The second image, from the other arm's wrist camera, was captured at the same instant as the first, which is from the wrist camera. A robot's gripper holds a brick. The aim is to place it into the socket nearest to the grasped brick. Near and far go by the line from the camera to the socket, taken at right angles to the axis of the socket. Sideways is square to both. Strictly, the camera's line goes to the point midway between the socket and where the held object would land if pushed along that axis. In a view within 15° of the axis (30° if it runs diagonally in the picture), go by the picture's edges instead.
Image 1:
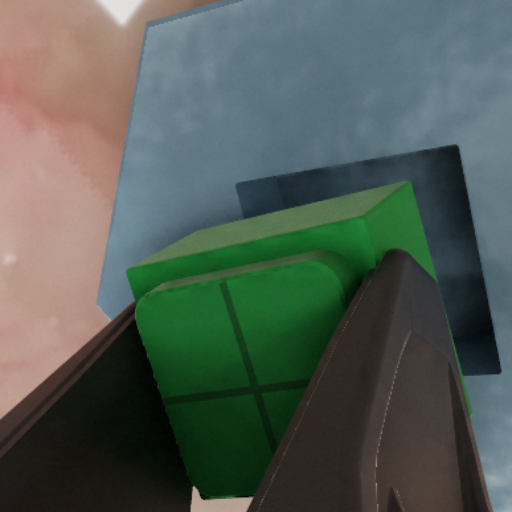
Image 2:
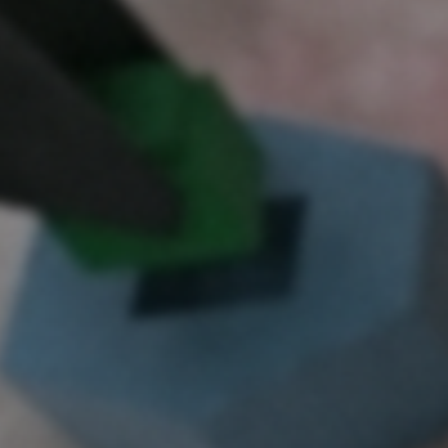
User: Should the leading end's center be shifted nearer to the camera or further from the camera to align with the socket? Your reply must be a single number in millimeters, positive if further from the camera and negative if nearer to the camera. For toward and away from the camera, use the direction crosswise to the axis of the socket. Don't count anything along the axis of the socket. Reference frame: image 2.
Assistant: -3.5
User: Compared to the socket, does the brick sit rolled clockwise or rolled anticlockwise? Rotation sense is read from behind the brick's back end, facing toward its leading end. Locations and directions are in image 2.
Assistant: anticlockwise
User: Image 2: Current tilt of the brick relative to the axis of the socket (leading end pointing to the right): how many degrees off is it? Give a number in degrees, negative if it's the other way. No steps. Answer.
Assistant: -3
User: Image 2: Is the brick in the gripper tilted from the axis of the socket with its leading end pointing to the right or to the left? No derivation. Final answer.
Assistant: left
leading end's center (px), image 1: (328, 318)
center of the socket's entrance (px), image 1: (364, 275)
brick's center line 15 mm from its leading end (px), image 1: (287, 360)
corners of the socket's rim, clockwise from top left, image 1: (234, 183), (458, 143), (502, 374), (287, 385)
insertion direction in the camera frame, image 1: [0.42, -0.35, 0.84]
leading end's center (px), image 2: (179, 211)
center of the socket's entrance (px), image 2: (220, 255)
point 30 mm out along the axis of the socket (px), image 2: (118, 136)
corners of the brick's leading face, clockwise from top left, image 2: (102, 172), (266, 150), (258, 251), (87, 276)
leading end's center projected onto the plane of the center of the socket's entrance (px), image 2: (211, 248)
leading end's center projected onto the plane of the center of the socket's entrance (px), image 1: (350, 292)
